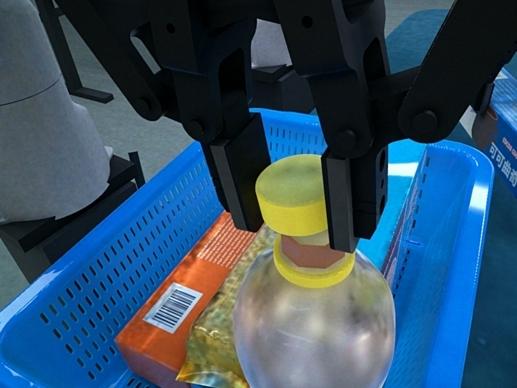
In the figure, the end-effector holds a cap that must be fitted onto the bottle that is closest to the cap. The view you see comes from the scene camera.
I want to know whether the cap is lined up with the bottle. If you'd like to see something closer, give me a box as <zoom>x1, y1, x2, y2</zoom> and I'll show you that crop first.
<zoom>240, 160, 380, 300</zoom>
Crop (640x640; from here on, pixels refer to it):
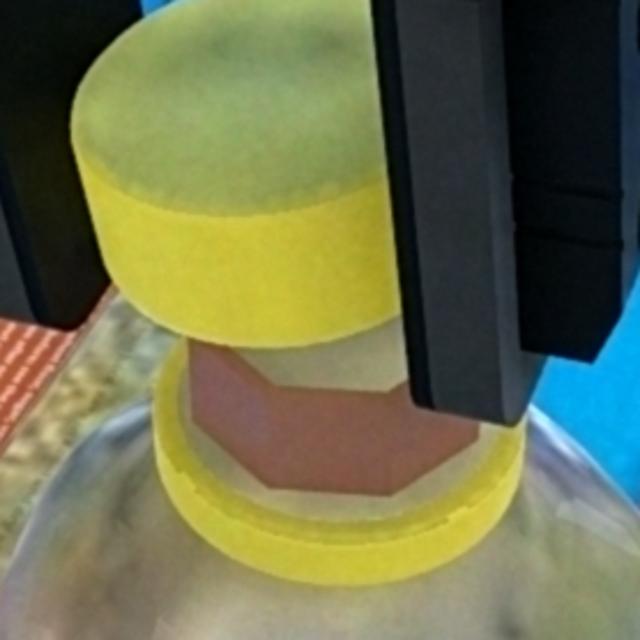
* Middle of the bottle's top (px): [338, 297]
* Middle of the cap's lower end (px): [291, 222]
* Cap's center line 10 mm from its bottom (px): [272, 118]
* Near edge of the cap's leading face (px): [289, 356]
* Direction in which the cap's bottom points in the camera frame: [0.21, 0.78, 0.59]
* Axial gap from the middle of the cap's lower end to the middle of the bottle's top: 5.7 mm
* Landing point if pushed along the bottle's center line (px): [292, 277]
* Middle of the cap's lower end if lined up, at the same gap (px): [339, 241]
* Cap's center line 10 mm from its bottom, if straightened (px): [291, 118]
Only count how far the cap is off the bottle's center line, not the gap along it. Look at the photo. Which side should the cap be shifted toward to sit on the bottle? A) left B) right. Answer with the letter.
B
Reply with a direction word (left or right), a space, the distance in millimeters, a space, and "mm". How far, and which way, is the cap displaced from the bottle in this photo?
left 3.6 mm
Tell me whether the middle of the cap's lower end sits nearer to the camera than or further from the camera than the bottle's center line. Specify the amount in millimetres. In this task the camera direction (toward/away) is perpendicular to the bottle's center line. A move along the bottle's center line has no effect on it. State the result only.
2.1 mm further
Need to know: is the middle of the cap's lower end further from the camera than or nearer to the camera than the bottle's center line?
Further
